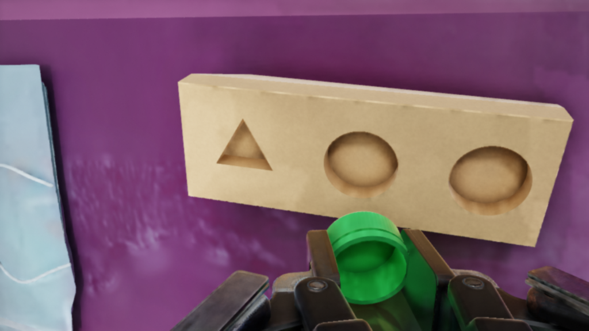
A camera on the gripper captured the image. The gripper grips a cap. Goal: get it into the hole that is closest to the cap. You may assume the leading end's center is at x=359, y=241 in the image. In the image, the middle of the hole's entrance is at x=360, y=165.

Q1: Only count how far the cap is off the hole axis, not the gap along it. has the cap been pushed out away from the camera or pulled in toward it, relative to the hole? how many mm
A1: pushed out away from the camera, 14 mm
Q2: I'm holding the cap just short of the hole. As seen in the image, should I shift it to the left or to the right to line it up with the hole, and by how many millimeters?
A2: To the left, 7 mm
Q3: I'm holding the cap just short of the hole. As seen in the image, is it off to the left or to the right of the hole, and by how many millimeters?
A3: To the right, 7 mm
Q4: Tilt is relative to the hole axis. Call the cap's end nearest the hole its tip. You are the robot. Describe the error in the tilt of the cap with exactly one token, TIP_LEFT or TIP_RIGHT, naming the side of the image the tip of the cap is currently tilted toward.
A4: TIP_LEFT
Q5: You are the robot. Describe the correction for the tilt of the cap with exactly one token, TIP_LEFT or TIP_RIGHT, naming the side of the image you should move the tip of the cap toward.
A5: TIP_RIGHT
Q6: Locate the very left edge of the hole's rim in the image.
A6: x=324, y=157
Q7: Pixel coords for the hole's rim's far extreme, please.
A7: x=353, y=197
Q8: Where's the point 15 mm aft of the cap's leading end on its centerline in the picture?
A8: x=367, y=268
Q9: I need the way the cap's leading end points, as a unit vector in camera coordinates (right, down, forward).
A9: [-0.05, -0.47, 0.88]
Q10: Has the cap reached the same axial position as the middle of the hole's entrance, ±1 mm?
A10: No
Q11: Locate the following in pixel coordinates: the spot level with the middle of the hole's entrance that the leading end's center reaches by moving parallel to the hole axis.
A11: x=368, y=197
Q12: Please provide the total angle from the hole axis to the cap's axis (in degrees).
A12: 17°
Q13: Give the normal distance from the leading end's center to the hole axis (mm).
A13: 15 mm
